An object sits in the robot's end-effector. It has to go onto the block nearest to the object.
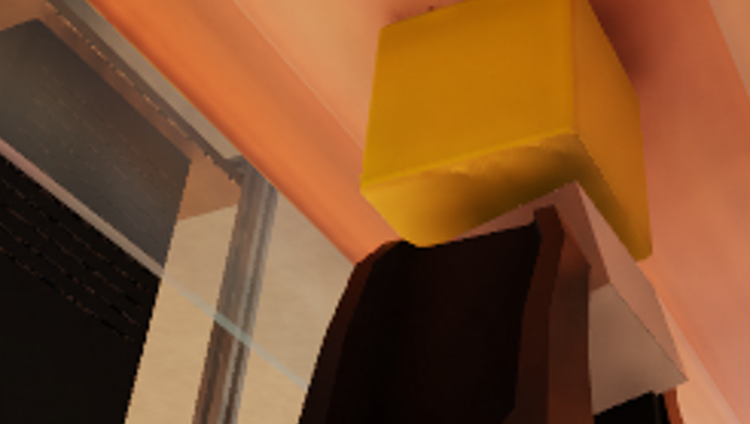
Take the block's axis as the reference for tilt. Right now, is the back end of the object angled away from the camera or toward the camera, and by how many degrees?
Toward the camera, 2 degrees
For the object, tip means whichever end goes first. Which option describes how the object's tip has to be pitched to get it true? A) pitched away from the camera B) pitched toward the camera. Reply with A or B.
B
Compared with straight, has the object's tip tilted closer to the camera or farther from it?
Farther from the camera.
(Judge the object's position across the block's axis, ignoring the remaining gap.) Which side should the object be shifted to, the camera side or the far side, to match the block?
The camera side, 2.9 mm.
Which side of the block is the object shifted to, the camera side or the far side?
The far side, 2.9 mm.
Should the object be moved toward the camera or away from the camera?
toward the camera
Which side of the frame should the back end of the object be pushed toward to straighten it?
Left
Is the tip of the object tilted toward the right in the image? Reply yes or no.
no
